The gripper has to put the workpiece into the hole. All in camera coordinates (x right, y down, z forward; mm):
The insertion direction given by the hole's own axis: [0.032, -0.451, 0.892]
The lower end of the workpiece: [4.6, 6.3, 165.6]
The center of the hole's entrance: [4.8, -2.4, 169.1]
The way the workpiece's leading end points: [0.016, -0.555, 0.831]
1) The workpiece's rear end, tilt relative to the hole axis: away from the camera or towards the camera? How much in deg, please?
7 deg away
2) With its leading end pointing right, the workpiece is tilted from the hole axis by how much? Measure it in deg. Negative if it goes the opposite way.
-1
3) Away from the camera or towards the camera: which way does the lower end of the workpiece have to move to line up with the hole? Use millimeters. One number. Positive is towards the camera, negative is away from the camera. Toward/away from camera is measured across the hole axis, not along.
6
